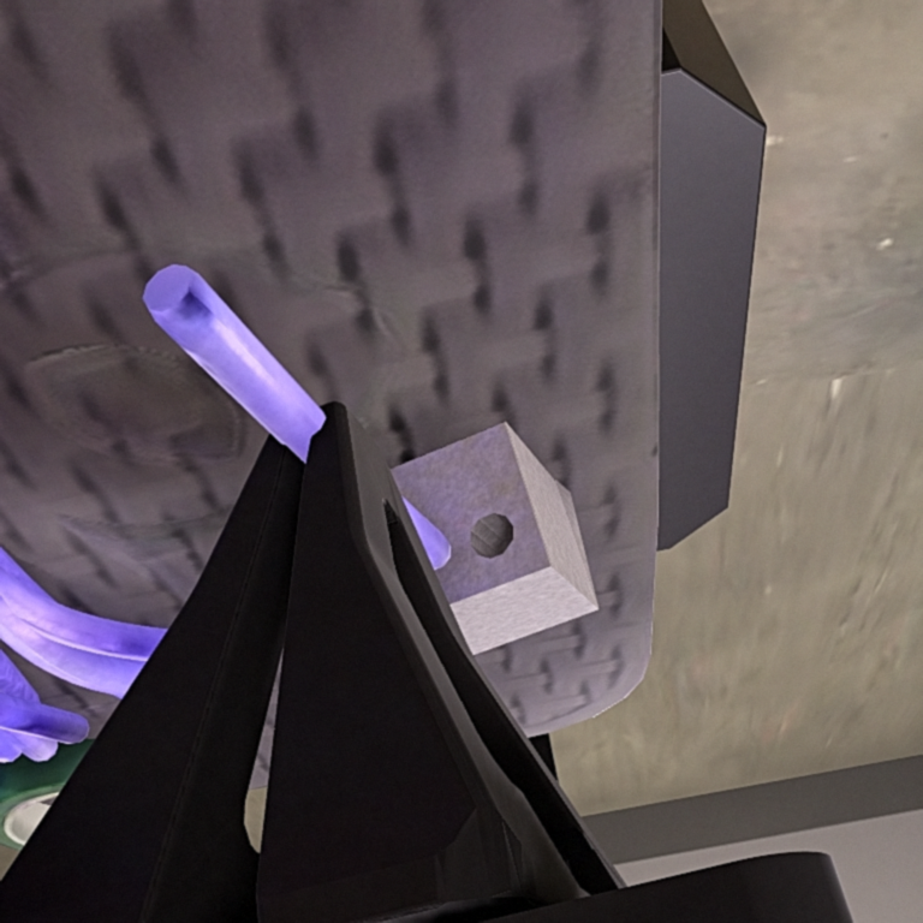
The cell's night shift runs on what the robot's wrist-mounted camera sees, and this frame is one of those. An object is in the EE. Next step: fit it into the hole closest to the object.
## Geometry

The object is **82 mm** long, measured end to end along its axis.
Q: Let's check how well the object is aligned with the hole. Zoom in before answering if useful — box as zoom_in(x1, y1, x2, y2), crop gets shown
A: zoom_in(310, 510, 540, 740)
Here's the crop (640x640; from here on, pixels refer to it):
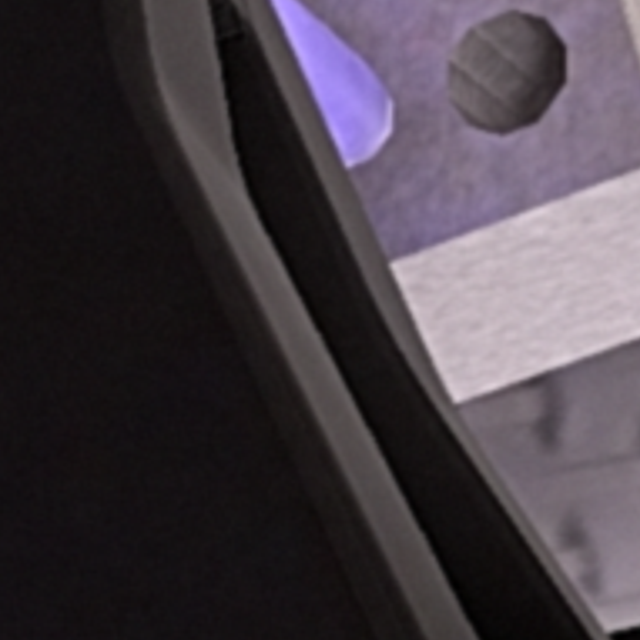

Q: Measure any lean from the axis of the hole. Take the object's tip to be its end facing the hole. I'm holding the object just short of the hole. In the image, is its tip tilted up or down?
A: Down

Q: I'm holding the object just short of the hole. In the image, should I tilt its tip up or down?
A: Up

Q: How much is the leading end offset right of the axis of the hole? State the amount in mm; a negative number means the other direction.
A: -8.5

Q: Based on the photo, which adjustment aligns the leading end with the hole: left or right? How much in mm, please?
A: 8.5 mm right

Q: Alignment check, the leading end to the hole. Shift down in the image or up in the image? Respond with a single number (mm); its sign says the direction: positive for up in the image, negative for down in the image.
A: 4.0

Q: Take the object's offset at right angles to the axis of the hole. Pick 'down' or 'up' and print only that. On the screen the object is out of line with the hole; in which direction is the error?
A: down

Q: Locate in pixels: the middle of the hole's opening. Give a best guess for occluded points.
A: [507, 72]

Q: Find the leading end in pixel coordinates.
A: [351, 126]

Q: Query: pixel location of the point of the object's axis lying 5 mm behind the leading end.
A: [322, 97]

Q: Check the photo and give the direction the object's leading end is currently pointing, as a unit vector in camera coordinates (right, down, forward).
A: [0.33, 0.42, 0.84]

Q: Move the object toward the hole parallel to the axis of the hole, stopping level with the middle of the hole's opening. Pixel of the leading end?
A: [379, 145]

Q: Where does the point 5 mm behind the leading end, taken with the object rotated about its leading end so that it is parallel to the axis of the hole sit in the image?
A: [322, 106]
